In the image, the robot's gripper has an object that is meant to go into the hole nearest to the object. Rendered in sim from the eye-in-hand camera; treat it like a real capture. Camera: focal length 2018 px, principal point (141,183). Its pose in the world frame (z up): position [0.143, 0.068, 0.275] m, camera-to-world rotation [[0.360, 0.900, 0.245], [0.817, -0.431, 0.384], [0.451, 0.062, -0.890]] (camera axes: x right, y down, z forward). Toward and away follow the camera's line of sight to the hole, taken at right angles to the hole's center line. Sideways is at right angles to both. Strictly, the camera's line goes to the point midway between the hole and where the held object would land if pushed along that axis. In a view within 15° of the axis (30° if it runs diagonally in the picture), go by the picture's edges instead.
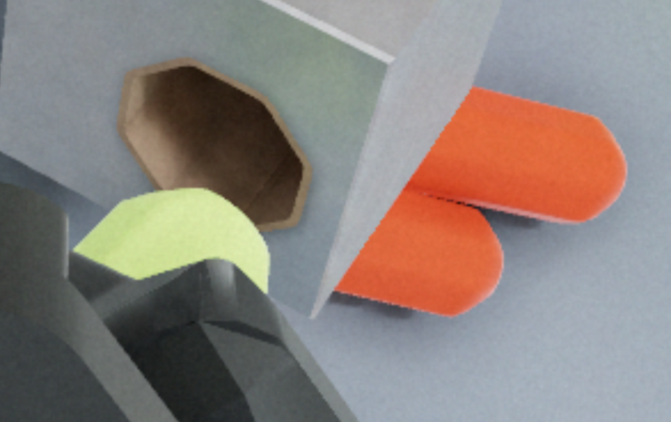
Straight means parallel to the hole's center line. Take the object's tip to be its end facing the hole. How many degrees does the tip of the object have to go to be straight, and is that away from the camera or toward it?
13°, away from the camera

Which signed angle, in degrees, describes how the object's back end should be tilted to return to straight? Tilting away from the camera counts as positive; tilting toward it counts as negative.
-13°

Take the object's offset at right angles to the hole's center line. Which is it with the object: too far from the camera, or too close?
Too close to the camera, 7.9 mm.

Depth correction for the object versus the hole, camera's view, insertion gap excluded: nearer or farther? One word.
farther

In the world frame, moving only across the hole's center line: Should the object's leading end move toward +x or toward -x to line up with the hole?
-x

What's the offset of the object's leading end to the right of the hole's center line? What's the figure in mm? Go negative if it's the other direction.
6.3

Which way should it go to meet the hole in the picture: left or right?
Left

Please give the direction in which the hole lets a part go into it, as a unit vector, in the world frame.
[-0.23, 0.91, -0.34]

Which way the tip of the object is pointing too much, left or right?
It points too much to the right.

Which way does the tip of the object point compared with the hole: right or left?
Right

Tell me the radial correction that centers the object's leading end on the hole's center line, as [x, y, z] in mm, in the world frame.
[-1.2, -3.8, -9.3]
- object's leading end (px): (227,228)
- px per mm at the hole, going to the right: 9.3
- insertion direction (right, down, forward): [0.51, -0.62, 0.60]
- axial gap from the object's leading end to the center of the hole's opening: 13.1 mm
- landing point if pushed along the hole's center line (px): (287,148)
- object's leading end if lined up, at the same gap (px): (150,226)
